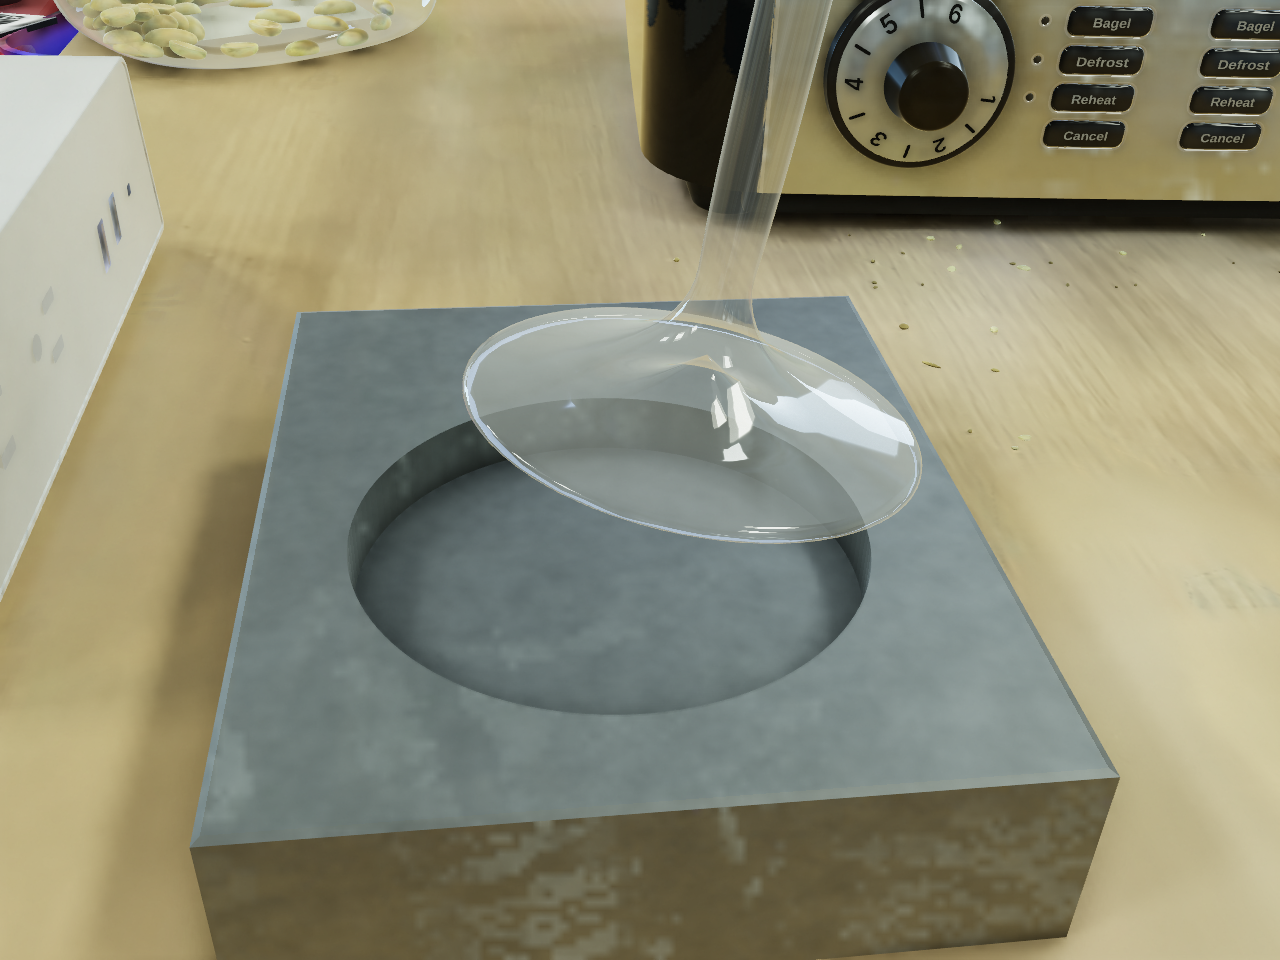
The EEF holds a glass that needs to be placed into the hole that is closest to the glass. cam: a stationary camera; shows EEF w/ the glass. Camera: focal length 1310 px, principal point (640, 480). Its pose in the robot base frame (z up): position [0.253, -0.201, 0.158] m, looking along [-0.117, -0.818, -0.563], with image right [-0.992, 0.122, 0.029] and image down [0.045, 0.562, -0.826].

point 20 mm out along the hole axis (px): (612, 424)
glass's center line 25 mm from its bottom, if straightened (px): (701, 284)
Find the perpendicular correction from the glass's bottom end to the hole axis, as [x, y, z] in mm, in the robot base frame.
[16.7, 23.3, 0.0]
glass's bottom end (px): (693, 415)
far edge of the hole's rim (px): (621, 398)
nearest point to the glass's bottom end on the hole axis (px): (611, 497)
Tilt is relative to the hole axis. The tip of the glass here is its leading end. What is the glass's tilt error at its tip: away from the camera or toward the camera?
The tip is off by 4.2° toward the camera.
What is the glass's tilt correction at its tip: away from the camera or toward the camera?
The tip needs 4.2° away from the camera.
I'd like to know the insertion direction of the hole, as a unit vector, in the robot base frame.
[0.00, 0.00, -1.00]
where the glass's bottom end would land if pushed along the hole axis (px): (691, 447)
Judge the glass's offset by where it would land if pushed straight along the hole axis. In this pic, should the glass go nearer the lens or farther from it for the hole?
Nearer
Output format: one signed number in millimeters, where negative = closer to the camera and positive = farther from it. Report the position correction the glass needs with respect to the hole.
-25.6
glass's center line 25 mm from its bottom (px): (724, 282)
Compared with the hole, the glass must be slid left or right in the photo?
Left
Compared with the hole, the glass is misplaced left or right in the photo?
Right
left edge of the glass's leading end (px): (464, 374)
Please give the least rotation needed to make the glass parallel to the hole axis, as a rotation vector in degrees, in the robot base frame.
[-3, 9, 0]
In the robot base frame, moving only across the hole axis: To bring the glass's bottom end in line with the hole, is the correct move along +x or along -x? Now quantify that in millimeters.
16.7 mm +x
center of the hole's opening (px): (610, 530)
